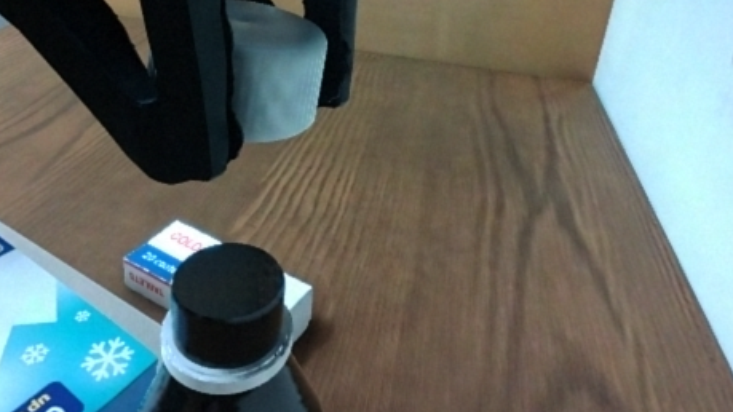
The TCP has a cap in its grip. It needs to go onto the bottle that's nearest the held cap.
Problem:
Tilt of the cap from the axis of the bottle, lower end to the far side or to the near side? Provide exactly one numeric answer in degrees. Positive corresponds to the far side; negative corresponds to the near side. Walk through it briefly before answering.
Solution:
Lower end at (232, 102)
10 mm back along its center line: (239, 50)
If it were straight, that would be at (232, 51)
The difference has a component of 0.5 px to the far side
At about 2.06 px/mm, that's 0.5 / 2.06 = 0.2 mm
Its rear end leans asin(0.2 / 10) = 1° that way, so its lower end points to the near side
Final answer: -1

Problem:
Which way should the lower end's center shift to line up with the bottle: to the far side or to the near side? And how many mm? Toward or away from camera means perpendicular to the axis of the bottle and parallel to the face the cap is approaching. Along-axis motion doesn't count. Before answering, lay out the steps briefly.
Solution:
Lower end at (232, 102), bottle at (228, 277)
Gap along the axis ≈ 46.2 mm
Pushed straight on, it lands at (228, 301)
Its miss has a component of 23.8 px to the near side
Scale that way ≈ 3.29 px/mm
Offset = 23.8 / 3.29 = 7.2 mm
Final answer: 7.2 mm to the far side

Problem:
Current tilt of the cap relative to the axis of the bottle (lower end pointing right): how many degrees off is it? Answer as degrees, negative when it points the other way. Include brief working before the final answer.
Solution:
Lower end at (232, 102)
10 mm back along its center line: (239, 50)
If it were straight, that would be at (232, 51)
The difference has a component of 6.3 px right
At about 5.81 px/mm, that's 6.3 / 5.81 = 1.1 mm
Its rear end leans asin(1.1 / 10) = 6° that way, so its lower end points left
Final answer: -6

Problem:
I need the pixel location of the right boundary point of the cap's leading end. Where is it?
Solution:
(314, 111)

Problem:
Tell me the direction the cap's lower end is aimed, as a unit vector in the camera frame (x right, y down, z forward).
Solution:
[-0.19, 0.92, 0.35]
